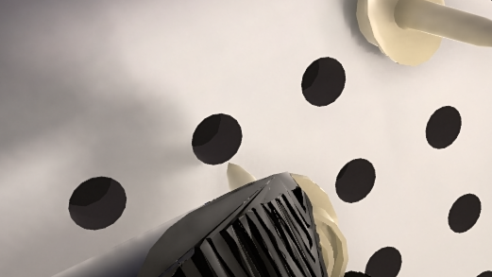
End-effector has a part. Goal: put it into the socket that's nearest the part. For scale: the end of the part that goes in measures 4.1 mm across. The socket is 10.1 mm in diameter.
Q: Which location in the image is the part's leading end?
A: (228, 162)
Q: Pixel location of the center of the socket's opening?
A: (217, 139)
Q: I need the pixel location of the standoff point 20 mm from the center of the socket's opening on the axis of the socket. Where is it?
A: (262, 177)
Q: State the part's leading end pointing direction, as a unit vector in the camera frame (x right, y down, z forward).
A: [-0.32, -0.31, 0.90]
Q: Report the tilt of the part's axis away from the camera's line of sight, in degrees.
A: 26.5 degrees
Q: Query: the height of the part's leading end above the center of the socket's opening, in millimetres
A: 3.8 mm
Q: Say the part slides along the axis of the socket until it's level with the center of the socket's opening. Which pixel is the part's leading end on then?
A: (220, 155)
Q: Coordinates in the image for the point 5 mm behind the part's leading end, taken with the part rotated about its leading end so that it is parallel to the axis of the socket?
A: (239, 171)
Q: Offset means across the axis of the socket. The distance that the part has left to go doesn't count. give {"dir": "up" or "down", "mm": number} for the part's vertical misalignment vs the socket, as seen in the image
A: {"dir": "down", "mm": 3.4}
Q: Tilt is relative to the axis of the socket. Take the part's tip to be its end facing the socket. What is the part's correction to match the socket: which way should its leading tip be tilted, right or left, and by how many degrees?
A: Left, 9.1 degrees
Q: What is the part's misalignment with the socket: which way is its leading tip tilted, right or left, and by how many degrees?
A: Right, 9.1 degrees
